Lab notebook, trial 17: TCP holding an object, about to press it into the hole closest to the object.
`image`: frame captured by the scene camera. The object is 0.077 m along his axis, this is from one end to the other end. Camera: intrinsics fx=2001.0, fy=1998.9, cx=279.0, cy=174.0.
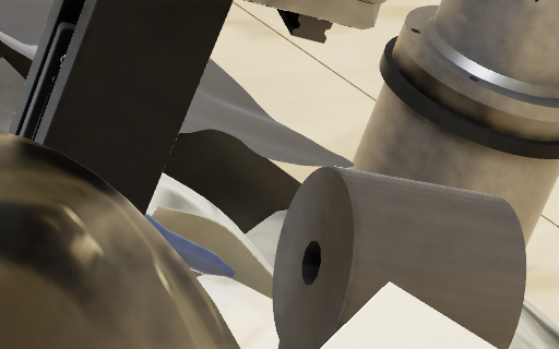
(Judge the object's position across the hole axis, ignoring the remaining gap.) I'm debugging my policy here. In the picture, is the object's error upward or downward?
Downward
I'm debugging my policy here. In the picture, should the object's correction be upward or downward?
Upward
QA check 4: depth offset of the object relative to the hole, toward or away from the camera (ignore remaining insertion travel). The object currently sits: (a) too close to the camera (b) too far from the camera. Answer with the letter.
a
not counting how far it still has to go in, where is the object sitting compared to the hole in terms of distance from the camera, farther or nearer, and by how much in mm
nearer, 4 mm
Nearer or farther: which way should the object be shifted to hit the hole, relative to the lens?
Farther
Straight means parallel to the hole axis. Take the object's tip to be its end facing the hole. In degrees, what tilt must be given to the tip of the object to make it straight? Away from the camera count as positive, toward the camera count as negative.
-7°
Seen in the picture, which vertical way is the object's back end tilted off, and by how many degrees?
Up, 13°
